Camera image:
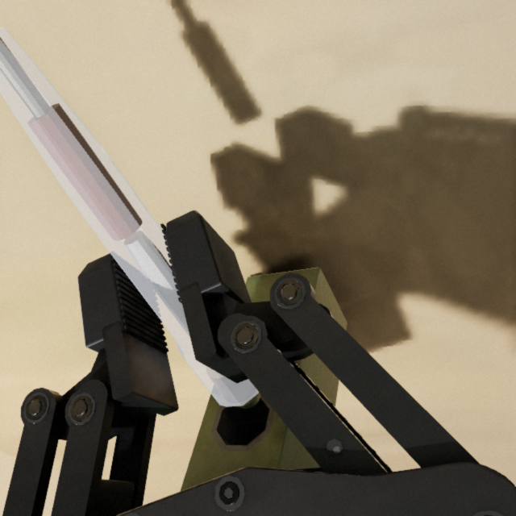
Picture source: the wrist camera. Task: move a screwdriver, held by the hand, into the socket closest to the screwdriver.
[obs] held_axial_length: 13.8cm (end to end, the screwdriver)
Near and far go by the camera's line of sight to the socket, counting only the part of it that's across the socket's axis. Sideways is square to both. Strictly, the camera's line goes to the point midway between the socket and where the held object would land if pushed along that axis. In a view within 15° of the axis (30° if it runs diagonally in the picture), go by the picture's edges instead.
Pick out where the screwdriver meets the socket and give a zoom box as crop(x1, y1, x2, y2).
crop(140, 280, 340, 480)
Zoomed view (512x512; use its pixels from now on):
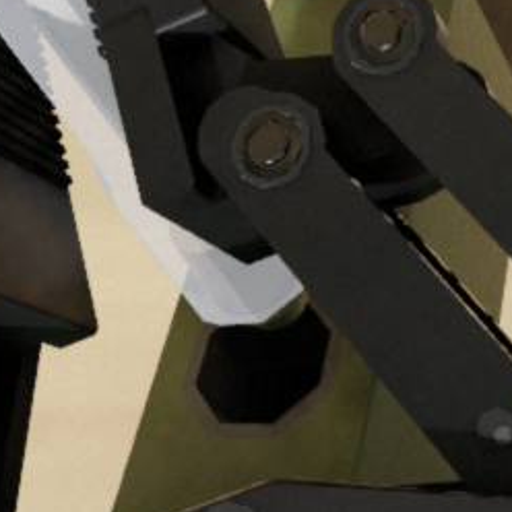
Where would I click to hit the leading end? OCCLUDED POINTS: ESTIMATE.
(282, 307)
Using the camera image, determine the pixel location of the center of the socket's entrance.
(262, 358)
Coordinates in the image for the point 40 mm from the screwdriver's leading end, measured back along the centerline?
(63, 4)
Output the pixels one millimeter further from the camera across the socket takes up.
7.8
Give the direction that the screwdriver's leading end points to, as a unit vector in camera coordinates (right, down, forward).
[0.44, 0.74, 0.51]
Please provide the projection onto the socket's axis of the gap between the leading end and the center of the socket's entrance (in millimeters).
7.6 mm
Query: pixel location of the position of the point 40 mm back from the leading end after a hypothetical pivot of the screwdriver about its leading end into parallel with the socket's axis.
(73, 33)
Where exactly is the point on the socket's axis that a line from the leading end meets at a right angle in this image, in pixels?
(229, 318)
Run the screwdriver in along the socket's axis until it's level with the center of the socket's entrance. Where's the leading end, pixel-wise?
(313, 348)
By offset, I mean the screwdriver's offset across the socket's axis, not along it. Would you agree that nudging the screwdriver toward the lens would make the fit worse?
Yes
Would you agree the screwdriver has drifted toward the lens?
Yes
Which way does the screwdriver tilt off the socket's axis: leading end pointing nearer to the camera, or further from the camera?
Nearer
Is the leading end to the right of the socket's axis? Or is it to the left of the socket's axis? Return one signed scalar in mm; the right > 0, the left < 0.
4.5
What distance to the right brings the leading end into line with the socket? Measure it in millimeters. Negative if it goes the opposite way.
-4.5
